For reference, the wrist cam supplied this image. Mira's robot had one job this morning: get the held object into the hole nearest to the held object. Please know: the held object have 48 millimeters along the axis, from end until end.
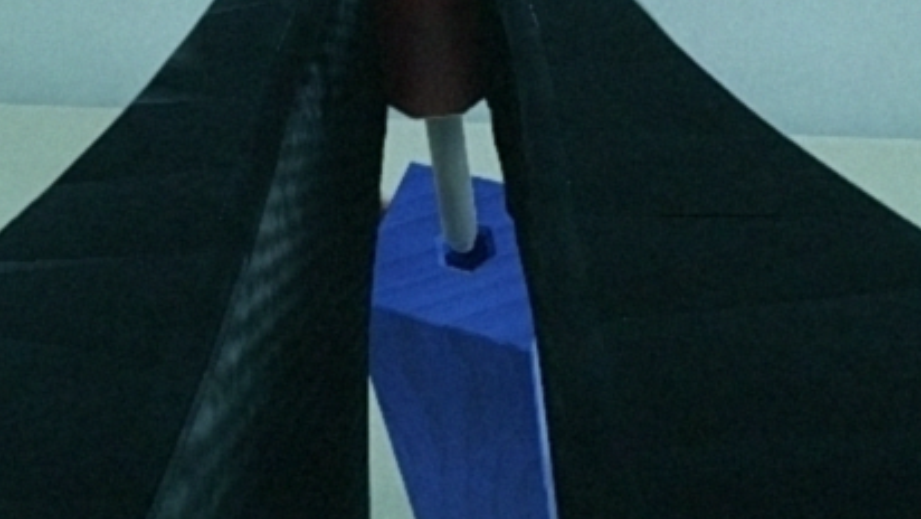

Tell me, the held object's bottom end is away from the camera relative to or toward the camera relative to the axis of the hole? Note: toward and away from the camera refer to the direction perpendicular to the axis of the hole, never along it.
Toward
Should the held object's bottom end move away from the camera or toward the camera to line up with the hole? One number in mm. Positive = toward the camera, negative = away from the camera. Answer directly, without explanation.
-3
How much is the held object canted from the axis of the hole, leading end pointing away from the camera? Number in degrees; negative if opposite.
-9
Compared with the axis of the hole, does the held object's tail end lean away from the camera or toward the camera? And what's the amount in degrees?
Away, 9°
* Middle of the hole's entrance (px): (465, 246)
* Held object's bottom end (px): (462, 247)
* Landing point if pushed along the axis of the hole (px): (466, 270)
